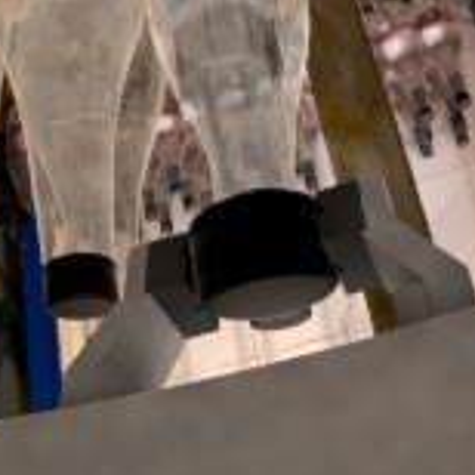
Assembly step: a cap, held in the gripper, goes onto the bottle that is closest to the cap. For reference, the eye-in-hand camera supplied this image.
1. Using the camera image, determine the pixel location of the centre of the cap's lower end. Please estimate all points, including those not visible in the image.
(256, 222)

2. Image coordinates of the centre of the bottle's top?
(231, 84)

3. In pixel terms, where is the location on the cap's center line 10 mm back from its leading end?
(264, 264)

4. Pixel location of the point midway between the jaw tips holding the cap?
(263, 225)

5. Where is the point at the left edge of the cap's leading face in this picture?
(187, 234)

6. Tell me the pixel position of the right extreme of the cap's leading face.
(325, 209)

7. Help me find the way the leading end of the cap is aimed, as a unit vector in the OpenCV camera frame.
[-0.19, -0.85, 0.50]

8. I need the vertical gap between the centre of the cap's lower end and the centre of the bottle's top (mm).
28 mm

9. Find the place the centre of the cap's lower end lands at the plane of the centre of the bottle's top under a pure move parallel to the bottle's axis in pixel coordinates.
(236, 113)

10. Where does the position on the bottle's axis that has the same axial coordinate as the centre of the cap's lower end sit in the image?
(251, 198)

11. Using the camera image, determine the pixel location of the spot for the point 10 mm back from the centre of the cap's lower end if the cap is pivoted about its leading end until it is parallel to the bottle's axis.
(264, 265)

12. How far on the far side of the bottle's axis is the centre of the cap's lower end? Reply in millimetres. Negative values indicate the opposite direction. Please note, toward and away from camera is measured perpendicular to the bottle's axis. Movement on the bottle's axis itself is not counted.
12

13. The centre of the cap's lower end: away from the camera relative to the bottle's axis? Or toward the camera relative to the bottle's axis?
away
